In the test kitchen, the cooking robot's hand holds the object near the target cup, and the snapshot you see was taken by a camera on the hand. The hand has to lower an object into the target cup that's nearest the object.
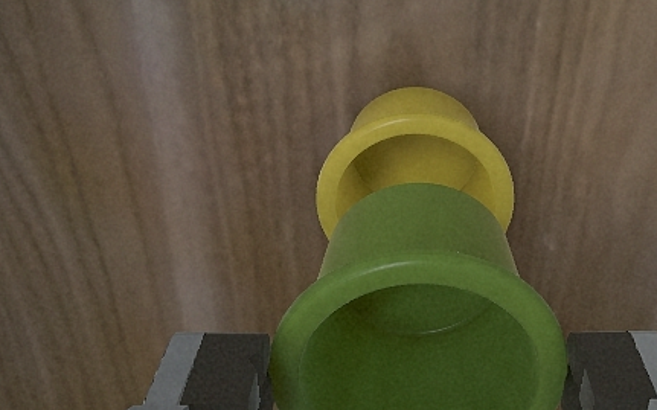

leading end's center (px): (418, 261)
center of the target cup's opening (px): (416, 206)
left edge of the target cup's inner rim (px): (334, 207)
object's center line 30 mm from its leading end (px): (419, 357)
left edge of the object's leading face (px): (326, 263)
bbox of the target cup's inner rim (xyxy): [335, 134, 496, 271]
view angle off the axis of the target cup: 31.7°
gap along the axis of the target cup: 44 mm
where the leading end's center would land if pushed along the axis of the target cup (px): (417, 165)
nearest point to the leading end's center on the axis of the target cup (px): (417, 309)
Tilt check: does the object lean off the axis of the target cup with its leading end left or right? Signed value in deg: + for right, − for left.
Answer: +0.2
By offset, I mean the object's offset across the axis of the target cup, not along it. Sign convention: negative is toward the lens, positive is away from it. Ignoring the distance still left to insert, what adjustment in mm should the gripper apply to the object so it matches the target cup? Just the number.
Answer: 13
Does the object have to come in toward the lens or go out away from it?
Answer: out
